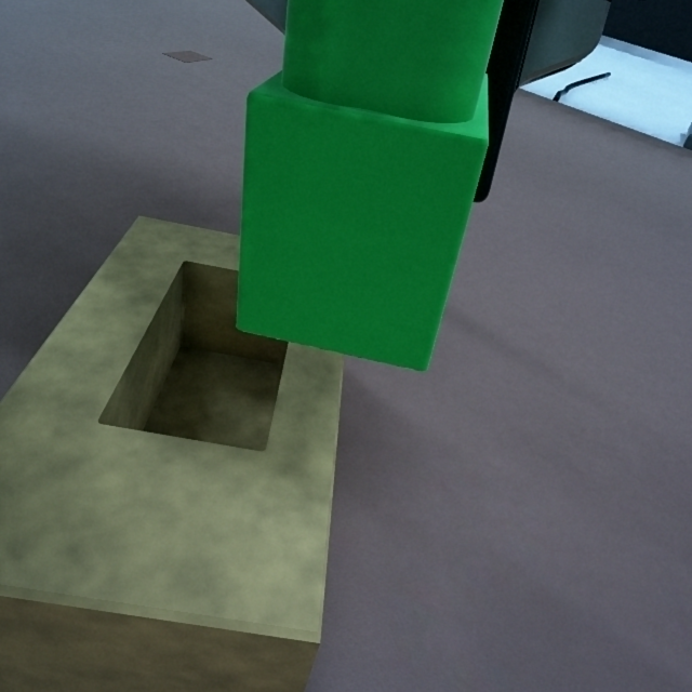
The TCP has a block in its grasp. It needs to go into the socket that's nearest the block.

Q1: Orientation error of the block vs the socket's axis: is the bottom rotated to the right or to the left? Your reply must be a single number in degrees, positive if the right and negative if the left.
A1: 3
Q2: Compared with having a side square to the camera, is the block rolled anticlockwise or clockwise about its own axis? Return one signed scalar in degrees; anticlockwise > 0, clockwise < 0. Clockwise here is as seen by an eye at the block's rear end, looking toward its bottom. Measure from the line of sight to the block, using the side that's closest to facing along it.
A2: -5
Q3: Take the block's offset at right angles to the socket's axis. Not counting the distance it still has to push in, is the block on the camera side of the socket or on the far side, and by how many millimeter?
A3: On the camera side, 7 mm.
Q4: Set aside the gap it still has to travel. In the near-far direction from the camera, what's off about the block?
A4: It's too near the camera.
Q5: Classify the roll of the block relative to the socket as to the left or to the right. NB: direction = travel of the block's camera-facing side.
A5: left
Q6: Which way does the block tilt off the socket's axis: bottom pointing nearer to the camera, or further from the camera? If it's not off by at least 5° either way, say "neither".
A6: neither
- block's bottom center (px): (362, 265)
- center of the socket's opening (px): (217, 339)
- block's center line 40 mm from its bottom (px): (399, 48)
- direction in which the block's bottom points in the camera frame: [-0.14, 0.81, 0.57]
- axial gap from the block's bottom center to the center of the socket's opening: 29 mm
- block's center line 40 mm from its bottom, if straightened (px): (412, 52)
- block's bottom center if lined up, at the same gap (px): (227, 225)
